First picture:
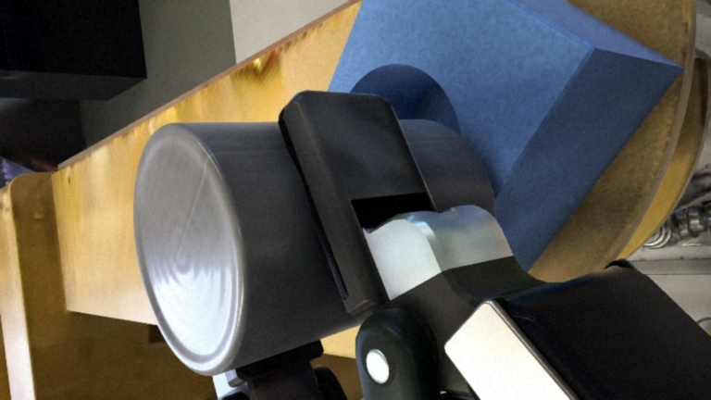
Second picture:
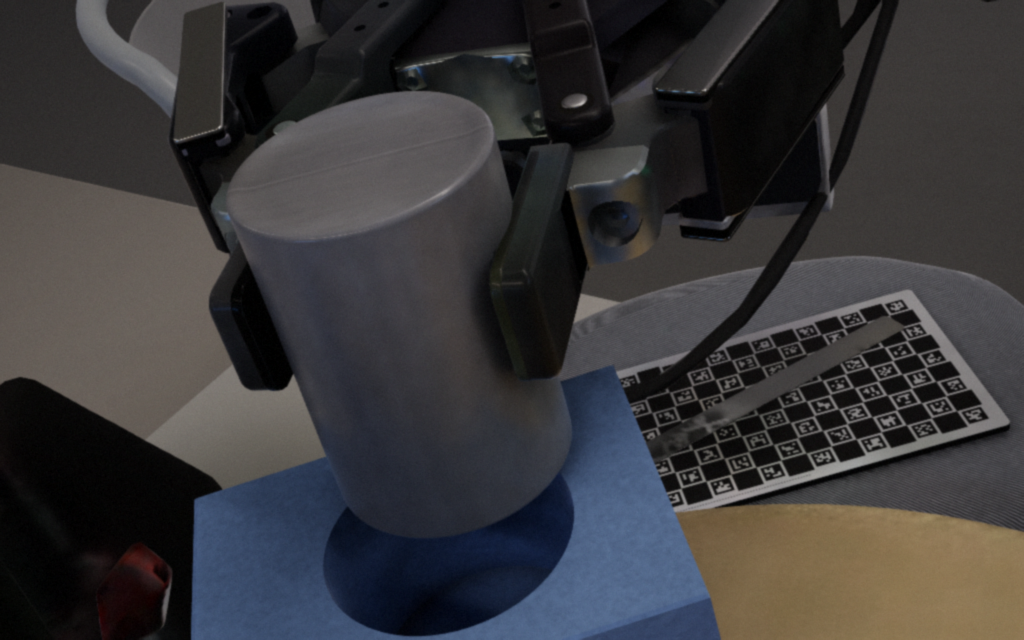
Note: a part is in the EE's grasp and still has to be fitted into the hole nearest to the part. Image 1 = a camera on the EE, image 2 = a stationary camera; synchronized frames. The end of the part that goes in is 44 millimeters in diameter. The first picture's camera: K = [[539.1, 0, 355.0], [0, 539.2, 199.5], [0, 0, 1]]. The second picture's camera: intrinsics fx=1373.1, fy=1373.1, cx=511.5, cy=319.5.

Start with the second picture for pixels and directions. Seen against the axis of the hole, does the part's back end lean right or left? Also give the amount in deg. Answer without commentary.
1° right
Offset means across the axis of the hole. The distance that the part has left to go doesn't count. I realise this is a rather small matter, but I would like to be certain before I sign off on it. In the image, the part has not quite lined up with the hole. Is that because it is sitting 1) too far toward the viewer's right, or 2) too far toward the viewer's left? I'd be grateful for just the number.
1
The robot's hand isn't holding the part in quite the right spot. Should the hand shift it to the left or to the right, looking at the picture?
It should shift it to the left.
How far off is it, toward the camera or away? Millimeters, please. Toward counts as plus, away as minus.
-17.0 mm
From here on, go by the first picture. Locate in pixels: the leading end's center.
(421, 208)
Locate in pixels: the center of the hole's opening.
(391, 150)
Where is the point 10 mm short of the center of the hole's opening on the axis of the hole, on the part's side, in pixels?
(363, 152)
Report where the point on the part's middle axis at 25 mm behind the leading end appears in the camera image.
(344, 221)
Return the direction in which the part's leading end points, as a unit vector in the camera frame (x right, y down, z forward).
[0.74, -0.11, 0.66]
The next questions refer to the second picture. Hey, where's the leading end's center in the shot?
(455, 452)
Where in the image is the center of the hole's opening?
(447, 532)
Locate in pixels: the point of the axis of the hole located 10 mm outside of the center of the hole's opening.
(431, 490)
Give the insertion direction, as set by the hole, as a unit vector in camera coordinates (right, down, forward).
[0.25, 0.79, 0.56]
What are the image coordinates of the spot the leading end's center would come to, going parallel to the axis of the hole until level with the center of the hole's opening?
(458, 460)
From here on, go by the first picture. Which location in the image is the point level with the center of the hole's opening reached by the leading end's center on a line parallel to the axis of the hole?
(426, 207)
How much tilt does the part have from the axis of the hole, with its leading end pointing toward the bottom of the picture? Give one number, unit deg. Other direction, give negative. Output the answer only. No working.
-1
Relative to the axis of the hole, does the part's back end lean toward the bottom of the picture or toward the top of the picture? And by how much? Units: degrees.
1° down
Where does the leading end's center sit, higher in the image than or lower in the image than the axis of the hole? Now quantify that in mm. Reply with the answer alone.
15.2 mm lower
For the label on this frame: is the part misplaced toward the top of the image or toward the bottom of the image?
Bottom
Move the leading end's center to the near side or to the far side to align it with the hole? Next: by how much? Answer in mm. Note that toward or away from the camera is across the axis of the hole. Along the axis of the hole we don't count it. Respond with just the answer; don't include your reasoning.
10.0 mm to the far side
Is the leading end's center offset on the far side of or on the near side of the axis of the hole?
Near side
